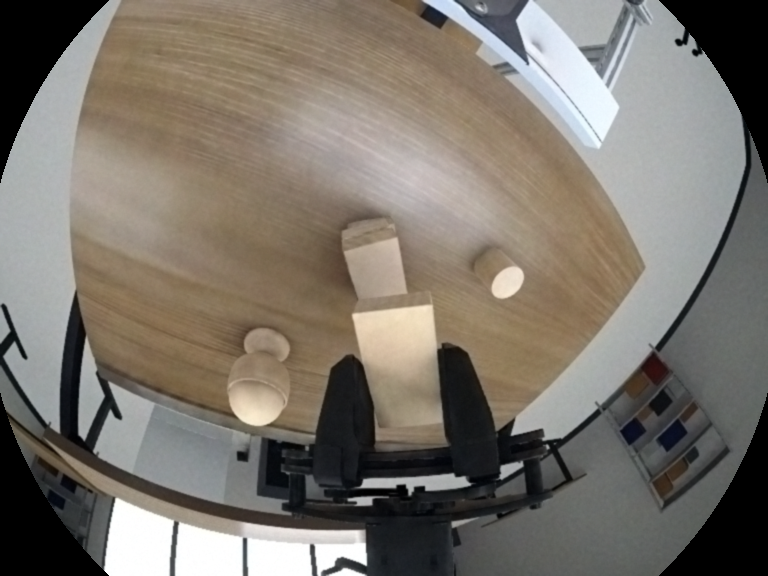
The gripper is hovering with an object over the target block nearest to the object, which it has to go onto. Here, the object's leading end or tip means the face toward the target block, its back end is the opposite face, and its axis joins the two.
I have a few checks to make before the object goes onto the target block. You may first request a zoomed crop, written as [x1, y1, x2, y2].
[190, 180, 490, 480]
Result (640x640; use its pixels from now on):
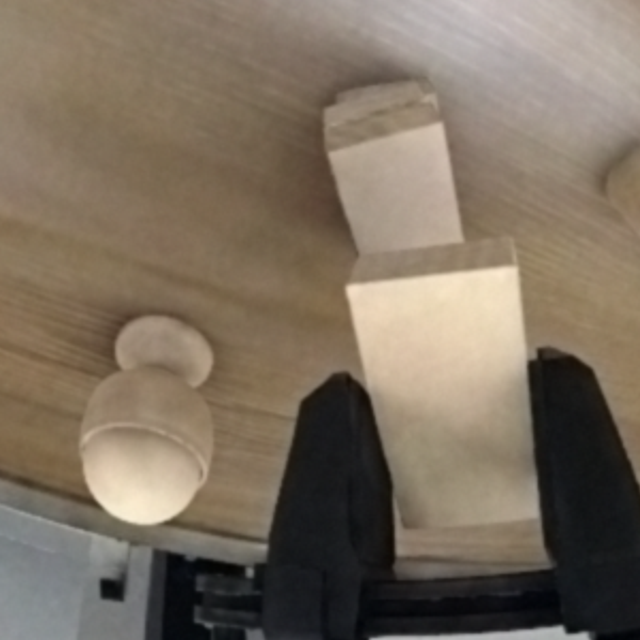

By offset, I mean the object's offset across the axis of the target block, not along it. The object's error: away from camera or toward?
Away from the camera.

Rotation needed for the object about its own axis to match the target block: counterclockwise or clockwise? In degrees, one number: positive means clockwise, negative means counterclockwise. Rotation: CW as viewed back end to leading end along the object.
-2

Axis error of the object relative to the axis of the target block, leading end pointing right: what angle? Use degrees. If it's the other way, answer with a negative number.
10

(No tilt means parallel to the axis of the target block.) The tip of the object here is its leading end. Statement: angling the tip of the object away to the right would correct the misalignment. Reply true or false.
false

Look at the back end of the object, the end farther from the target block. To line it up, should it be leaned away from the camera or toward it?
Away

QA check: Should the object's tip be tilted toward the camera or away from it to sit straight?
The tip should be tilted 18° toward the camera.

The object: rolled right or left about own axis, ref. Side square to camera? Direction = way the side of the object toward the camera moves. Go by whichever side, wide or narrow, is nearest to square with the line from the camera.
Left

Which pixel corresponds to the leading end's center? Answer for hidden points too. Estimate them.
(455, 378)

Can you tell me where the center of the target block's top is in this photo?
(407, 235)

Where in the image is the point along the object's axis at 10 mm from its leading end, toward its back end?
(454, 405)

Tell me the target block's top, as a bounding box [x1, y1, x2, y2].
[325, 122, 474, 326]

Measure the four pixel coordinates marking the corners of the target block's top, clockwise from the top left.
(325, 151), (444, 122), (474, 302), (377, 326)

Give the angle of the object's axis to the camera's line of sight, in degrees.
33 degrees

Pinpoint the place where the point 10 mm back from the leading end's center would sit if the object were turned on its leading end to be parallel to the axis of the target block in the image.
(466, 414)

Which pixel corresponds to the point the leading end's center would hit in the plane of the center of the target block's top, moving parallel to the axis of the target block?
(416, 248)
